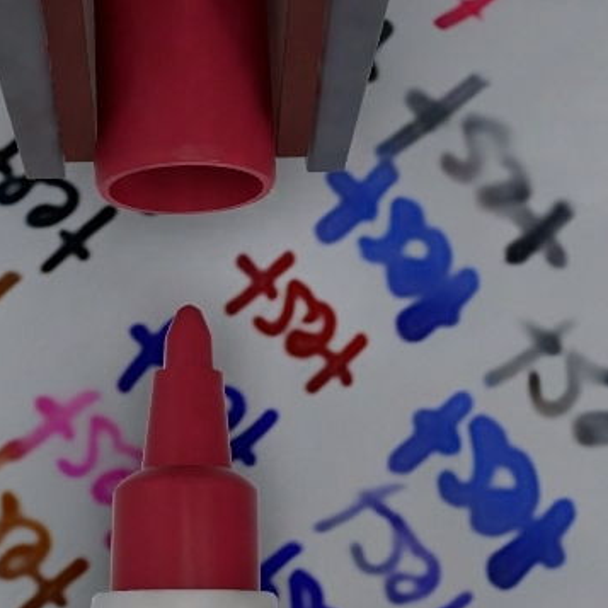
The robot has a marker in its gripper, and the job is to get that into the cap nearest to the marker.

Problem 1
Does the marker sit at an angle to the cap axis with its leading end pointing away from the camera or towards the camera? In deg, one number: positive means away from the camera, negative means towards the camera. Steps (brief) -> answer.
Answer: Leading end at (189, 302)
20 mm back along its center line: (186, 517)
If it were straight, that would be at (197, 516)
The difference has a component of 0.2 px towards the camera
At about 0.91 px/mm, that's 0.2 / 0.91 = 0.2 mm
Its tail end leans asin(0.2 / 20) = 1° that way, so its leading end points away from the camera
Answer: +1
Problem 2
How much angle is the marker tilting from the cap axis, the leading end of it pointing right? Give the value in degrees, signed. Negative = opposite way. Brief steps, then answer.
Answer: Leading end at (189, 302)
20 mm back along its center line: (186, 517)
If it were straight, that would be at (197, 516)
The difference has a component of 11.6 px left
At about 11.08 px/mm, that's 11.6 / 11.08 = 1.0 mm
Its tail end leans asin(1.0 / 20) = 3° that way, so its leading end points right
Answer: +3
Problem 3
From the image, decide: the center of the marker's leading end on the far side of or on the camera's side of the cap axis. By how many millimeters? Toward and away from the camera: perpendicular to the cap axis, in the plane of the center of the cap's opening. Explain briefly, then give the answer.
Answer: Leading end at (189, 302), cap at (186, 189)
Gap along the axis ≈ 8.7 mm
Pushed straight in, it lands at (186, 213)
Its miss has a component of 24.1 px away from the camera
Scale that way ≈ 3.19 px/mm
Offset = 24.1 / 3.19 = 7.6 mm
Answer: far side, 7.6 mm
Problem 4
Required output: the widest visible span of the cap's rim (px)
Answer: 155 px
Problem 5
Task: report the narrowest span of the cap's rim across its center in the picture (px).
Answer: 47 px
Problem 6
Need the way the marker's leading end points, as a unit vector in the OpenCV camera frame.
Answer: [-0.01, -0.97, 0.24]
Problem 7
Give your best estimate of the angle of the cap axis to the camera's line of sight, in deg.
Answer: 72°
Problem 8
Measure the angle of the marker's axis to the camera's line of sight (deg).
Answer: 76°
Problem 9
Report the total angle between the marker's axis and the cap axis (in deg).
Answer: 3°
